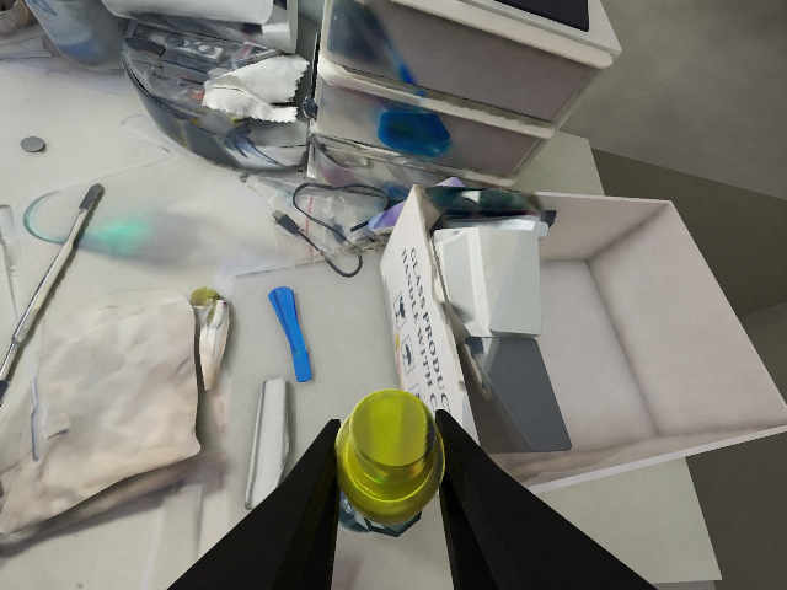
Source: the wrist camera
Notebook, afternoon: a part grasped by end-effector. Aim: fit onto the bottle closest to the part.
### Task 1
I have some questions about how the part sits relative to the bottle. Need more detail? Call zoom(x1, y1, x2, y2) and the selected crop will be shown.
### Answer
zoom(310, 280, 620, 590)
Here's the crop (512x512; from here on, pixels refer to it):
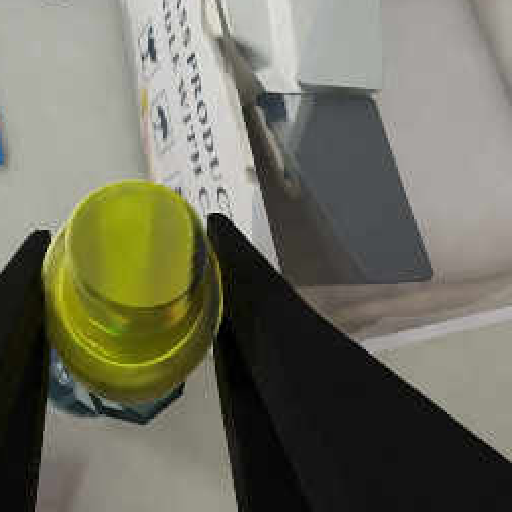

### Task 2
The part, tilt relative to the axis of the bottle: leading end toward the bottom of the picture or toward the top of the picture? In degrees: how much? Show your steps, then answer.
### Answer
Leading end at [128, 312]
30 mm back along its center line: [132, 277]
If it were straight, that would be at [182, 313]
The difference has a component of 35.6 px toward the top of the picture
At about 7.75 px/mm, that's 35.6 / 7.75 = 4.6 mm
Its back end leans asin(4.6 / 30) = 9° that way, so its leading end points toward the bottom of the picture
=> Down, 9°

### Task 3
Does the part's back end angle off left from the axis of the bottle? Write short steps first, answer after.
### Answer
Leading end at [128, 312]
30 mm back along its center line: [132, 277]
If it were straight, that would be at [182, 313]
The difference has a component of 46.6 px left
At about 6.75 px/mm, that's 46.6 / 6.75 = 6.9 mm
Its back end leans asin(6.9 / 30) = 13° that way, so its leading end points right
=> Yes

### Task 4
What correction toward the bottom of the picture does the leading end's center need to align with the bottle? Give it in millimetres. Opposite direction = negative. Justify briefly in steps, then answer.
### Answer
Leading end at [128, 312], bottle at [135, 354]
Gap along the axis ≈ 10.8 mm
Pushed straight on, it lands at [114, 312]
Its miss has a component of 42.6 px toward the top of the picture
Scale that way ≈ 5.68 px/mm
Offset = 42.6 / 5.68 = 7.5 mm
=> 7.5
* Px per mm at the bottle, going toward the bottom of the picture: 5.8
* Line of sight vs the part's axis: 9°
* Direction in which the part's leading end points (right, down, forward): [-0.03, 0.56, 0.83]
